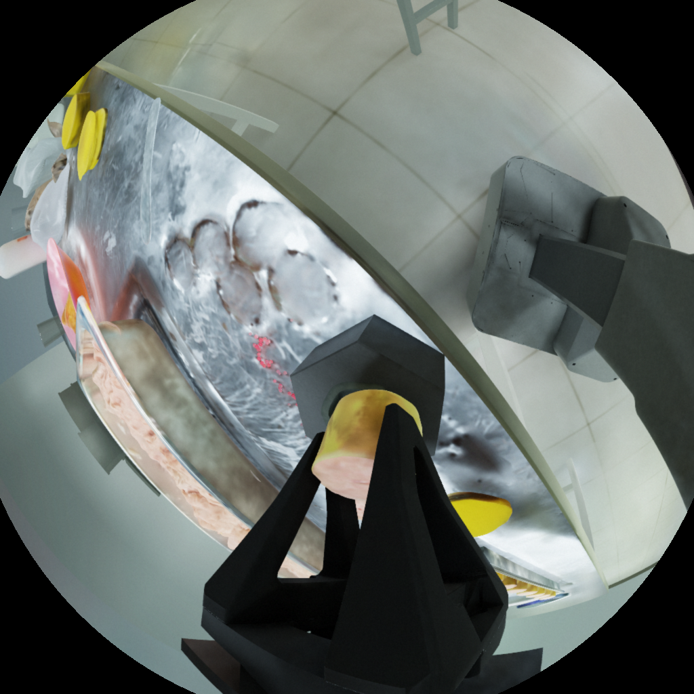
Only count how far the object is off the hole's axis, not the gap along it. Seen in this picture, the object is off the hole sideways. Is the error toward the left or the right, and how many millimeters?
Toward the right, 5 mm
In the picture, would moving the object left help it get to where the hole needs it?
Yes
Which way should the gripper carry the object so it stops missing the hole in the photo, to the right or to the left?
It should carry it to the left.
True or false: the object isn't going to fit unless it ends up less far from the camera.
False
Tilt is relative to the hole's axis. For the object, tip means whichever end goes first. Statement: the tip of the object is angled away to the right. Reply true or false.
false
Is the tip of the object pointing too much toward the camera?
Yes
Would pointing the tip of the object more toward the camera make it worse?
Yes
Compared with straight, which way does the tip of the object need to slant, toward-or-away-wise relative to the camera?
Away from the camera
